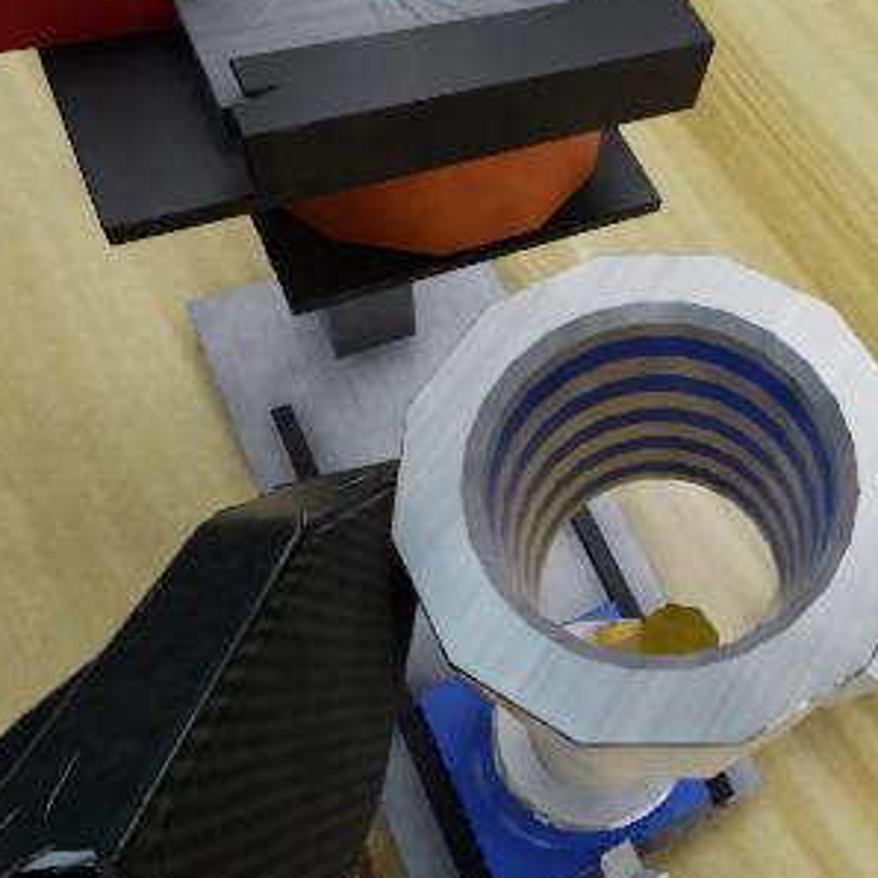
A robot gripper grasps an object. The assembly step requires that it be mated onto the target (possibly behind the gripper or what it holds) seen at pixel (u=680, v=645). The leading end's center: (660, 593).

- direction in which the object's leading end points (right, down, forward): [-0.01, 0.42, 0.91]
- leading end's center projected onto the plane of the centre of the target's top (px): (649, 605)
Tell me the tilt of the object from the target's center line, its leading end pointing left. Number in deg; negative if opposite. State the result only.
-13
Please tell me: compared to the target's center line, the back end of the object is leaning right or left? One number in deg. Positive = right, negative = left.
-13
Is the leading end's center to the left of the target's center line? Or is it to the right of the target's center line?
left
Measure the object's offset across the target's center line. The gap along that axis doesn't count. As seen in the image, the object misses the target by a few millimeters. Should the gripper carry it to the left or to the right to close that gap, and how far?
To the right, 4.4 mm
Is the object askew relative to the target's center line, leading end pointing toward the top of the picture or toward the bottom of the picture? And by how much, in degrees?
up, 1 degree
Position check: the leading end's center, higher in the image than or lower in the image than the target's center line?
higher
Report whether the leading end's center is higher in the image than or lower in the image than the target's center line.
higher
